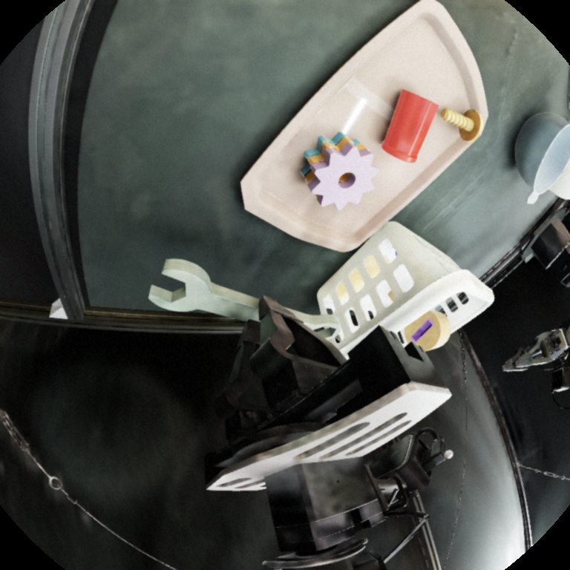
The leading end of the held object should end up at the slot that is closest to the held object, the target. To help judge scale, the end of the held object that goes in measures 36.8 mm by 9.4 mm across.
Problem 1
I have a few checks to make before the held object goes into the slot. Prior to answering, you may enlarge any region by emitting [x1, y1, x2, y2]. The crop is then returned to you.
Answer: [170, 180, 480, 490]
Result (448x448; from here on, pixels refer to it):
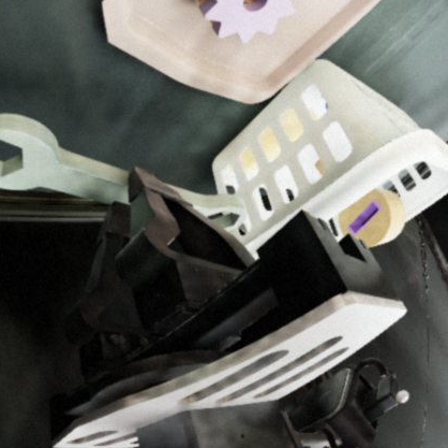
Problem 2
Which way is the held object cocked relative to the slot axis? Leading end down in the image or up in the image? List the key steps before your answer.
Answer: Leading end at (235, 220)
50 mm back along its center line: (178, 205)
If it were straight, that would be at (175, 221)
The difference has a component of 16.4 px up in the image
At about 1.76 px/mm, that's 16.4 / 1.76 = 9.3 mm
Its back end leans asin(9.3 / 50) = 11° that way, so its leading end points down in the image
=> down
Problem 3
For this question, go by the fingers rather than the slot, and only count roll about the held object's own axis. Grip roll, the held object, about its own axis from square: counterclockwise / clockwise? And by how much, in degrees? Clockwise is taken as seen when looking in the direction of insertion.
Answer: clockwise, 14 deg
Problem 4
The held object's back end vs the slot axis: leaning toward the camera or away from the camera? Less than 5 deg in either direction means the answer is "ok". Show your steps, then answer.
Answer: Leading end at (235, 220)
50 mm back along its center line: (178, 205)
If it were straight, that would be at (175, 221)
The difference has a component of 2.5 px toward the camera
At about 1.08 px/mm, that's 2.5 / 1.08 = 2.3 mm
Its back end leans asin(2.3 / 50) = 3° that way, so its leading end points away from the camera
=> ok
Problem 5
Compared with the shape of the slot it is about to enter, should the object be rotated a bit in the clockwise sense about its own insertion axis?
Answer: No
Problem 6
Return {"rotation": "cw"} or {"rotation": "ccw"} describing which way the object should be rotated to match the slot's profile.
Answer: {"rotation": "ccw"}
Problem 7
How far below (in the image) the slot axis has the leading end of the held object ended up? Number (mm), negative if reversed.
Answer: -4.0
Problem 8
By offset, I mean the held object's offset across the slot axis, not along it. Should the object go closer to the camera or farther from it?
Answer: Closer
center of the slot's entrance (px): (363, 217)
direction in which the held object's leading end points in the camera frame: [0.77, 0.30, 0.56]
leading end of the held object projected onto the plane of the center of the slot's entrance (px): (360, 214)
